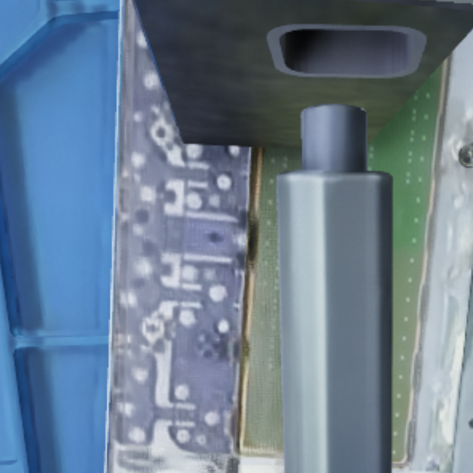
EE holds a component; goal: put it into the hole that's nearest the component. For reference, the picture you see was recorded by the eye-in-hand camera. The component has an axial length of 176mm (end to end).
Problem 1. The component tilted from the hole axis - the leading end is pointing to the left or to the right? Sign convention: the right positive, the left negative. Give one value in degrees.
0
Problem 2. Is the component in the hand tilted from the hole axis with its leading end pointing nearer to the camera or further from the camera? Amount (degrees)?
Nearer, 1°
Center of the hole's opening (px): (346, 54)
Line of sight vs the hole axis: 71°
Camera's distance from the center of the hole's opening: 10.8 cm
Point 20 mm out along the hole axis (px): (347, 195)
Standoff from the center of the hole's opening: 8 mm
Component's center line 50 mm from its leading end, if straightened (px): (336, 444)
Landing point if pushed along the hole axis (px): (334, 53)
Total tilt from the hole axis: 1°
